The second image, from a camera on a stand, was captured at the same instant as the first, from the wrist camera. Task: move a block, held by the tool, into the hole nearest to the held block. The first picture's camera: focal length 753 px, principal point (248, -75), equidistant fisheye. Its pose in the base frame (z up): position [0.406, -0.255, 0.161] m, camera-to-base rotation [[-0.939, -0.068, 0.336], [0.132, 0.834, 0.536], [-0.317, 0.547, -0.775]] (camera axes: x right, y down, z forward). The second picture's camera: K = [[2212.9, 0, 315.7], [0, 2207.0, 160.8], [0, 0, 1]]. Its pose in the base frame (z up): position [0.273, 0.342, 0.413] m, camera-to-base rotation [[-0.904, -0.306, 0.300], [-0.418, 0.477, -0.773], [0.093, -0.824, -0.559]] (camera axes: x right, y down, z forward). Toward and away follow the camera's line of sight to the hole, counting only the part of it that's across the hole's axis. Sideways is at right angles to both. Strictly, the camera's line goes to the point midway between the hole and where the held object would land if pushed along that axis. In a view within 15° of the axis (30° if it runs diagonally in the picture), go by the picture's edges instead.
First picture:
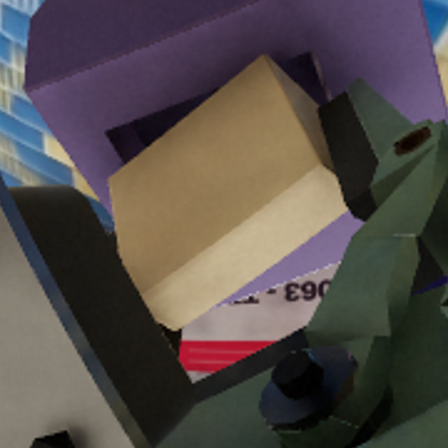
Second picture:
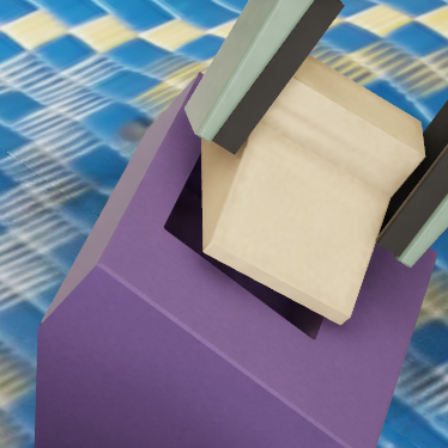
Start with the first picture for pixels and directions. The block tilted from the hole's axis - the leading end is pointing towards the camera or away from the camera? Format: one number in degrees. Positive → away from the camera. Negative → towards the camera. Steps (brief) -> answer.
Leading end at (248, 172)
30 mm back along its center line: (282, 259)
If it were straight, that would be at (276, 266)
The difference has a component of 4.7 px towards the camera
At about 2.79 px/mm, that's 4.7 / 2.79 = 1.7 mm
Its back end leans asin(1.7 / 30) = 3° that way, so its leading end points away from the camera
Final answer: 3
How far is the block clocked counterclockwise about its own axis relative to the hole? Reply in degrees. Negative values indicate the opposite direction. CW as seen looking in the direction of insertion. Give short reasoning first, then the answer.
Across its leading end, its midline runs from (174, 227) to (325, 111)
Matched to the hole, that would run from (157, 210) to (339, 131)
So it's rolled about 19° counterclockwise
Final answer: 19
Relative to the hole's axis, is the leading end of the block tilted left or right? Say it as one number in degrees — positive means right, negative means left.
-3
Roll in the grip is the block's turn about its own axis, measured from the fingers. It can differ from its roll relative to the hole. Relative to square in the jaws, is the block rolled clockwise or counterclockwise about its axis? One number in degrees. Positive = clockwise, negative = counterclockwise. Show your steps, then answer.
Across its leading end, its midline runs from (174, 227) to (325, 111)
Square in the fingers, that would run from (167, 222) to (331, 118)
So it's rolled about 7° counterclockwise
Final answer: -7
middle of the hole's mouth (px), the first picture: (244, 165)
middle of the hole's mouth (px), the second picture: (263, 230)
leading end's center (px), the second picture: (270, 225)
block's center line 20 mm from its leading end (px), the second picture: (316, 183)
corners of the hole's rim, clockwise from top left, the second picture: (214, 126), (355, 233), (314, 341), (163, 227)
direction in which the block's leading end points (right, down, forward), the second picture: [-0.64, 0.58, 0.50]
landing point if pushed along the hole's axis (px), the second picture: (264, 231)
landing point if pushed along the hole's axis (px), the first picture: (246, 164)
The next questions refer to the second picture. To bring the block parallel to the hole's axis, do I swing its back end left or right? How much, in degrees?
3° left
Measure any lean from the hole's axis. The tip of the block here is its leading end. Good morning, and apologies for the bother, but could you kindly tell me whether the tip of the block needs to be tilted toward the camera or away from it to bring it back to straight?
Away
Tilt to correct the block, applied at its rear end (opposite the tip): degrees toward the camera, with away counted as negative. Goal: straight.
3°
